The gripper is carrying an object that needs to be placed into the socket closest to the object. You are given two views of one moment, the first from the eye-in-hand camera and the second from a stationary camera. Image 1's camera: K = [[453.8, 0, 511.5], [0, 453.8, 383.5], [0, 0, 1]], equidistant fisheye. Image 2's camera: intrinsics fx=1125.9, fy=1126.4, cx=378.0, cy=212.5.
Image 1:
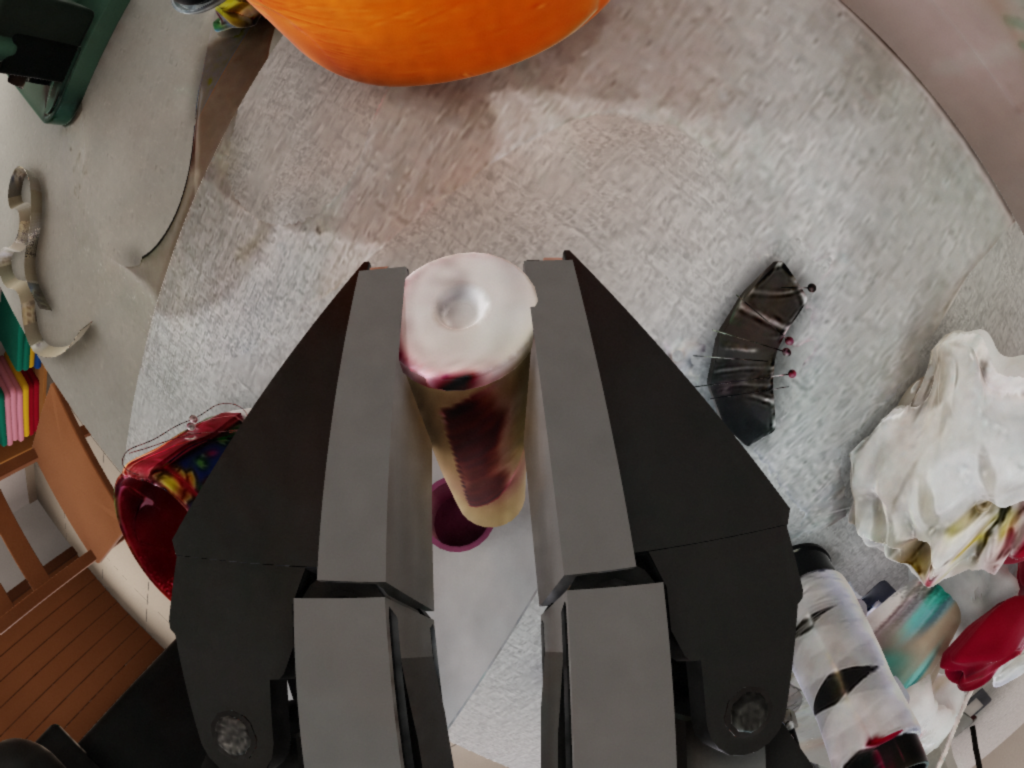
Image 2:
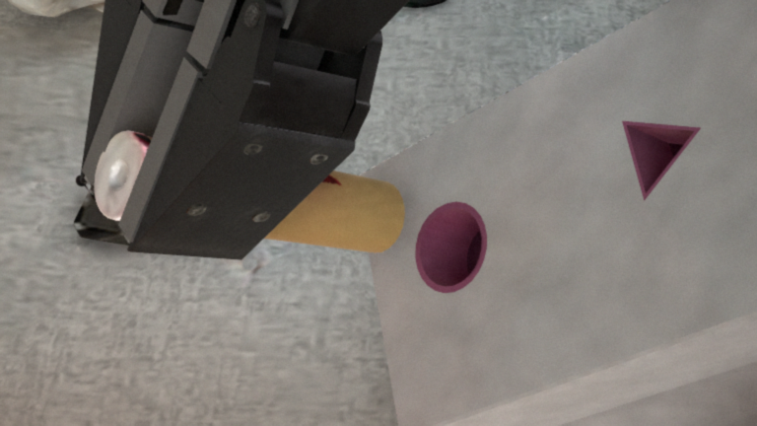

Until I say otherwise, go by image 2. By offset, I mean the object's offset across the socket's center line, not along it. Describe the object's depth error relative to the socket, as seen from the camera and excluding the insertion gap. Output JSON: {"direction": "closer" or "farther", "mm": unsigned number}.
{"direction": "farther", "mm": 10}
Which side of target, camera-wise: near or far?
Far.
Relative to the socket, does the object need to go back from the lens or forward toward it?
Forward toward the lens, 10 mm.
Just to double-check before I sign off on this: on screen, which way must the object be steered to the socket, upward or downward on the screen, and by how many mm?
Downward, 3 mm
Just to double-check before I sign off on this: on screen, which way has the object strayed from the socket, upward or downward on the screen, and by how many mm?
Upward, 3 mm
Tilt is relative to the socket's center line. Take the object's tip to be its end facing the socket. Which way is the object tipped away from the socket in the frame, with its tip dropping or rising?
rising
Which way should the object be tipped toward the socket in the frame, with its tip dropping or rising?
dropping
